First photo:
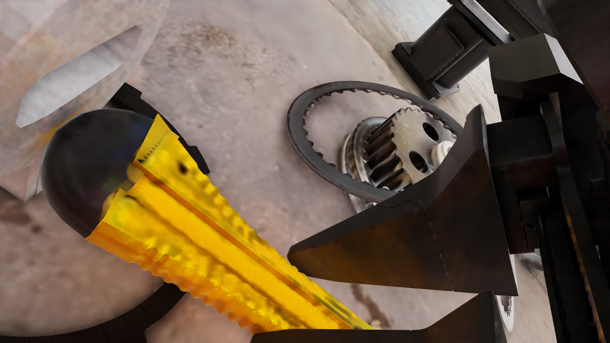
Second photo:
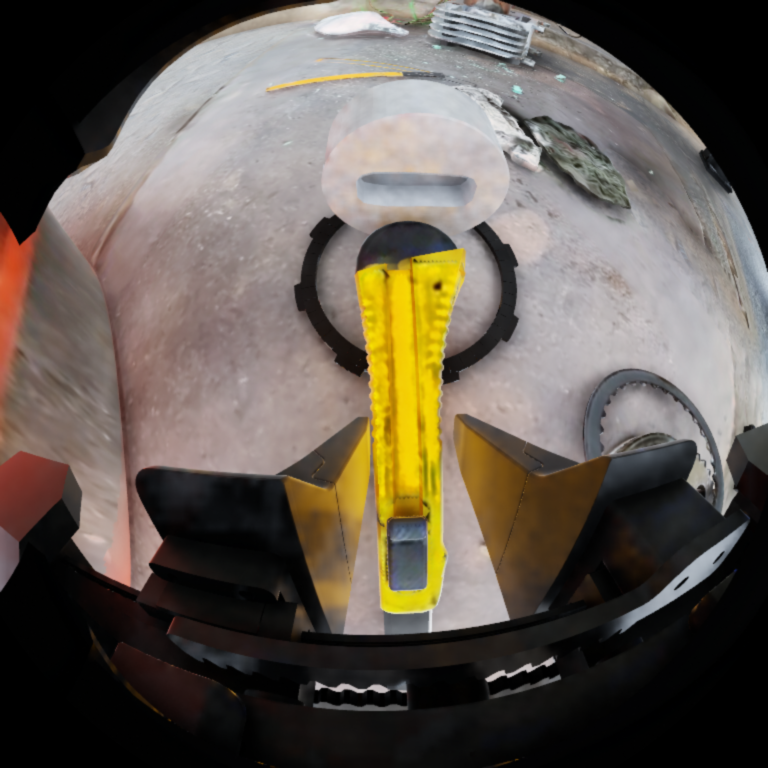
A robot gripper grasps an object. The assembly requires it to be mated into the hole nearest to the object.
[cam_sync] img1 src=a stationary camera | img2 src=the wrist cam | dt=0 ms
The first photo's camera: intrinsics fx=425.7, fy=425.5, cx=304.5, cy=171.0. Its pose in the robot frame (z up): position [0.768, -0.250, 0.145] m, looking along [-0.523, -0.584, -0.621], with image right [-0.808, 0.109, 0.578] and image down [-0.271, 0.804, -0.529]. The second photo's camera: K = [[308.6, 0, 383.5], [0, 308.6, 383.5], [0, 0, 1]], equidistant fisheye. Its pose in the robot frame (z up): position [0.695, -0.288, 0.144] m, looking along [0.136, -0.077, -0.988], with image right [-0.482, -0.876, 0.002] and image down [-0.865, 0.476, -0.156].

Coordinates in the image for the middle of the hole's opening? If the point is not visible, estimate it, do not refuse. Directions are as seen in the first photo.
(86, 72)
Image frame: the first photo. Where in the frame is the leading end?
(63, 127)
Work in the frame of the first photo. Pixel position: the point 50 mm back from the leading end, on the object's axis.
(205, 234)
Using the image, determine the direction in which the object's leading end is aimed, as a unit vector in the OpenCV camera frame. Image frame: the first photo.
[-0.74, -0.63, -0.23]
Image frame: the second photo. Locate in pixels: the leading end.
(407, 225)
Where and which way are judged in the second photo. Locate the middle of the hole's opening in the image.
(416, 190)
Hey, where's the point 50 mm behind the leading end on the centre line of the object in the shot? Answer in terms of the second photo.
(414, 338)
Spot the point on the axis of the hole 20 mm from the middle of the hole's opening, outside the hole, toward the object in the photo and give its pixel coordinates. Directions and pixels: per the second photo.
(420, 231)
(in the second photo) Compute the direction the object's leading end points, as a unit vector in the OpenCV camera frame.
[-0.03, -0.99, 0.11]
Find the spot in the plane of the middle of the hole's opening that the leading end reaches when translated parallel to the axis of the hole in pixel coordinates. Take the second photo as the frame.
(406, 224)
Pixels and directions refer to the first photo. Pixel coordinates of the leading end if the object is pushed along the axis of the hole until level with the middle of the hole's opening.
(61, 126)
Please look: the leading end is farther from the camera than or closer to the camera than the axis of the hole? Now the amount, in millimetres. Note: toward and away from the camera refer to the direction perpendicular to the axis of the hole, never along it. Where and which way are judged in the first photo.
Farther, 14.7 mm
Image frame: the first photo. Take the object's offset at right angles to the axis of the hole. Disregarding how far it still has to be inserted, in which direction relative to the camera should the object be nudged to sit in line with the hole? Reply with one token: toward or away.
toward
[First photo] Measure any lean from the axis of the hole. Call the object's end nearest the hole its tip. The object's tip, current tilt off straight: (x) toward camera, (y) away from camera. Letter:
x
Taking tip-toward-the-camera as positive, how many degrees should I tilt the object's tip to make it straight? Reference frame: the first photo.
-2.8 degrees
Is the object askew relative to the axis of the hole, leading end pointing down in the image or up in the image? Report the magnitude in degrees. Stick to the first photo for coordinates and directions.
Up, 1.0°
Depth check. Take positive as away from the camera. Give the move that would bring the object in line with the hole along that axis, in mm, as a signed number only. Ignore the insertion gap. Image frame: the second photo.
-20.4
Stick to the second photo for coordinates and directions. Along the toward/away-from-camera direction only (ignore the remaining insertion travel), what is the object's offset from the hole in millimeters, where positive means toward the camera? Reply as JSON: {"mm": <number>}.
{"mm": -20.4}
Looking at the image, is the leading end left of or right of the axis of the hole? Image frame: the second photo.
Left
